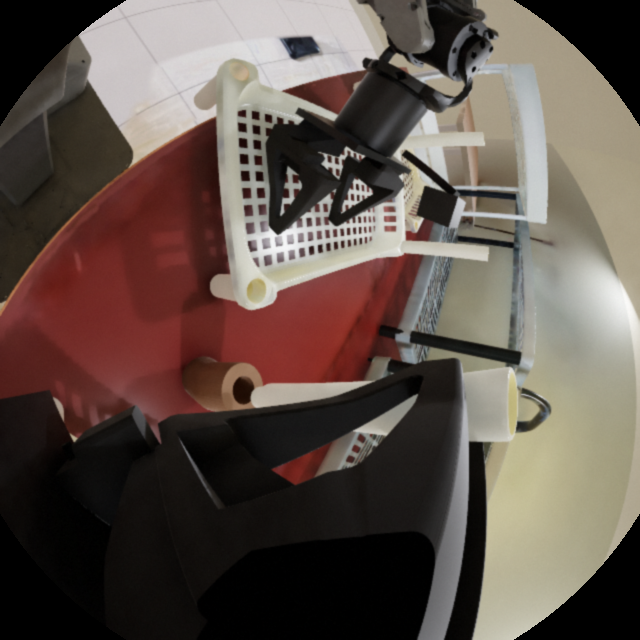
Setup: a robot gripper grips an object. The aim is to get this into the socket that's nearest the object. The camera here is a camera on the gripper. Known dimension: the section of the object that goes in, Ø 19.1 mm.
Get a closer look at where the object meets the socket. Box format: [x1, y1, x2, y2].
[200, 320, 350, 470]
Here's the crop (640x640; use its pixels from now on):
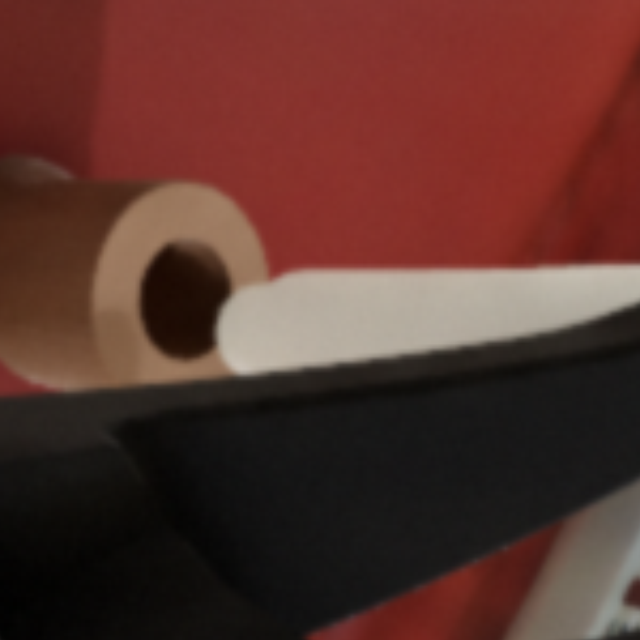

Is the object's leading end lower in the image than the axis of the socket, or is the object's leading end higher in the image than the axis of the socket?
lower

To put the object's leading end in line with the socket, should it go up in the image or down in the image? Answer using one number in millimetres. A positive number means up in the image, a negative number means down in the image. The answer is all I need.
4

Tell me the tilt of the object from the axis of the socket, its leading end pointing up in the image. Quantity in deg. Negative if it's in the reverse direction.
0

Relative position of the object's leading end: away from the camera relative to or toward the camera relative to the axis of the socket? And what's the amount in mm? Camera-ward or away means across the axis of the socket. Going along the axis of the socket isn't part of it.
0 mm

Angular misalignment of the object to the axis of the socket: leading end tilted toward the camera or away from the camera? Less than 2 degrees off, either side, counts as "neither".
away

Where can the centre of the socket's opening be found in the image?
[187, 300]

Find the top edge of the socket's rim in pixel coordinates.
[194, 238]

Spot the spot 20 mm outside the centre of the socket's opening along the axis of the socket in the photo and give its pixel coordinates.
[272, 309]

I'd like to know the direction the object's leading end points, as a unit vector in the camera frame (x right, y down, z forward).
[-0.63, 0.20, 0.75]

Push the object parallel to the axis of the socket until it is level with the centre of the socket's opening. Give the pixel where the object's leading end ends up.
[183, 321]
